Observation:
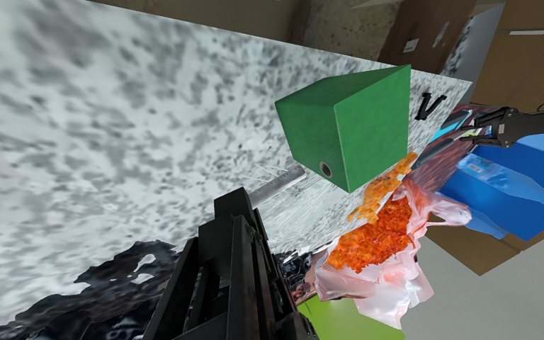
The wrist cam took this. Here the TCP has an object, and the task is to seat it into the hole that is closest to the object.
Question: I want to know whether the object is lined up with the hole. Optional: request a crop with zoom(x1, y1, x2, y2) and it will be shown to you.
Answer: zoom(220, 120, 340, 240)
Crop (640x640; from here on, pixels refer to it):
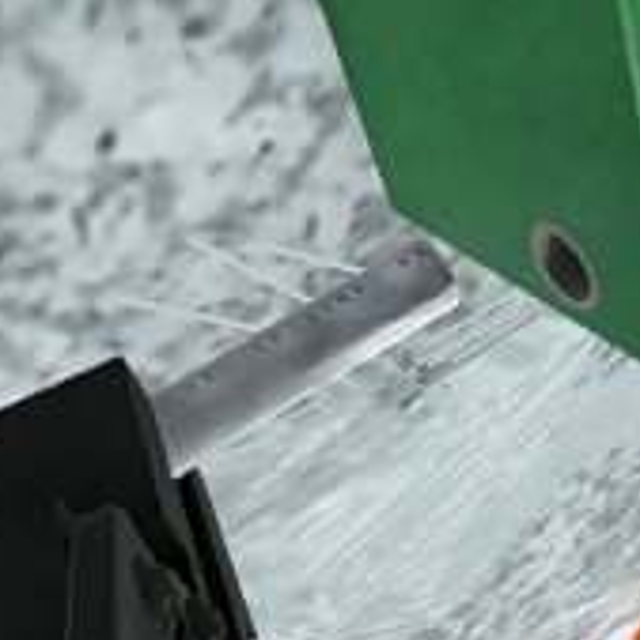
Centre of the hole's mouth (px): (563, 267)
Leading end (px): (435, 271)
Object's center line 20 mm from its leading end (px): (268, 372)
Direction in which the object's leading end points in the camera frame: [0.85, -0.49, 0.19]
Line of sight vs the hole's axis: 65°
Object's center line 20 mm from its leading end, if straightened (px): (267, 370)
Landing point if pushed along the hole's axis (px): (551, 202)
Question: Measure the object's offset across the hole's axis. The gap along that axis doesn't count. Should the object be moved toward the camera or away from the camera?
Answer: away from the camera
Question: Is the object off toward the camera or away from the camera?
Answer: toward the camera
